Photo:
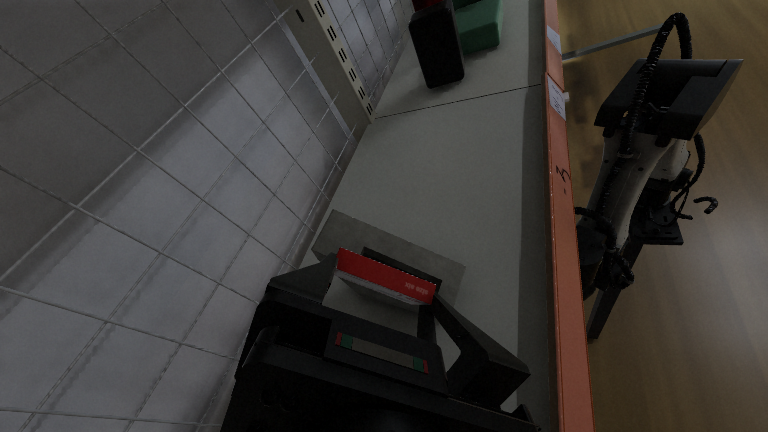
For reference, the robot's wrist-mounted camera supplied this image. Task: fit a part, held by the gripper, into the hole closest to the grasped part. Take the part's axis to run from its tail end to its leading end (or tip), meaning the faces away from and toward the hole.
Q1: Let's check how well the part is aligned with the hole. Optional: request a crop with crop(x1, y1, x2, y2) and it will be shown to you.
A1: crop(210, 150, 470, 410)
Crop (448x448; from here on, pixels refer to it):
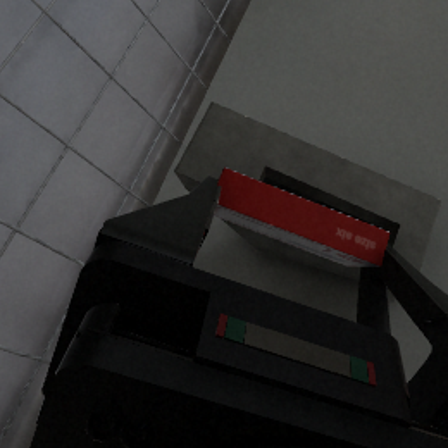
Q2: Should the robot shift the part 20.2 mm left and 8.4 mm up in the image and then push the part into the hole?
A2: Not yet. That move goes the wrong way. Tilt the part's tail end 10° left and 4° up in the image, pivoting on its leading end. Roll it 4° clockwise, as seen from its tail end. Shift the part 20.2 mm right and 8.4 mm up in the image. Then push it straight in.
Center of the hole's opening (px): (326, 208)
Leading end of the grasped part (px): (282, 224)
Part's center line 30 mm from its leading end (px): (299, 219)
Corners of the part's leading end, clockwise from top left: (215, 182), (355, 237), (347, 266), (203, 212)
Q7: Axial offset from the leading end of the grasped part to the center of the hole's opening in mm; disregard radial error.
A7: Unclear when looking along the axis: probably 0 to 21 mm. A look from the side would help.
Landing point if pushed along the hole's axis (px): (281, 227)
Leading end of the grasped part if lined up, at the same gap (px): (328, 205)
